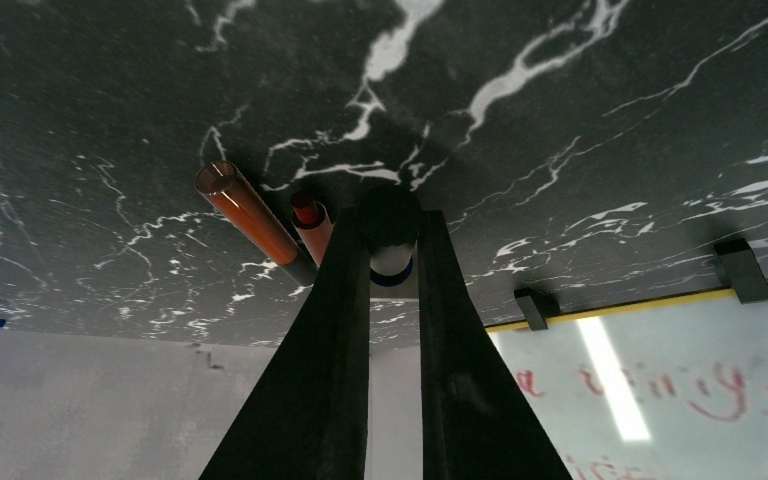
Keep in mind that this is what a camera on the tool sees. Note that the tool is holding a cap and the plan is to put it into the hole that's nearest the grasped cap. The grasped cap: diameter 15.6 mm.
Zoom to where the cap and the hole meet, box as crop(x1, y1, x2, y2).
crop(330, 220, 440, 330)
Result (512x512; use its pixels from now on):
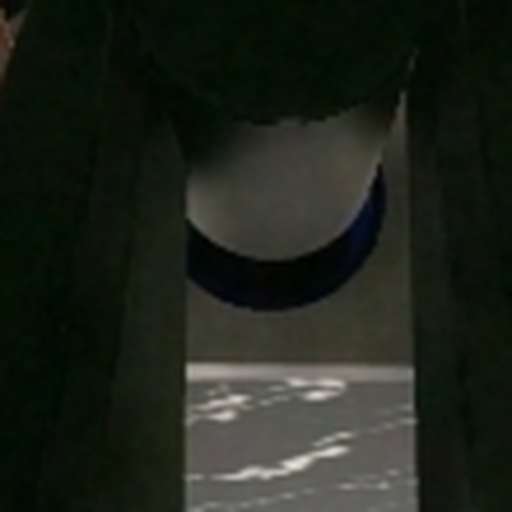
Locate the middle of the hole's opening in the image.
(269, 194)
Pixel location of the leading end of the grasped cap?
(271, 161)
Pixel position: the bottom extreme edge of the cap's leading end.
(272, 261)
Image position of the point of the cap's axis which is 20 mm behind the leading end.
(274, 85)
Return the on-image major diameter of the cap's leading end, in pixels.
202
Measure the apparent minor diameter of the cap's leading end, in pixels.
195
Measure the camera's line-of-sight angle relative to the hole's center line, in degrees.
9.5
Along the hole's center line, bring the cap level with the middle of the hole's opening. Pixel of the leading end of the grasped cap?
(268, 195)
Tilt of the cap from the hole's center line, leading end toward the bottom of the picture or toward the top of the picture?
Down
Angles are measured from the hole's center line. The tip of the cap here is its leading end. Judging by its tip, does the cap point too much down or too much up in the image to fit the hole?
down
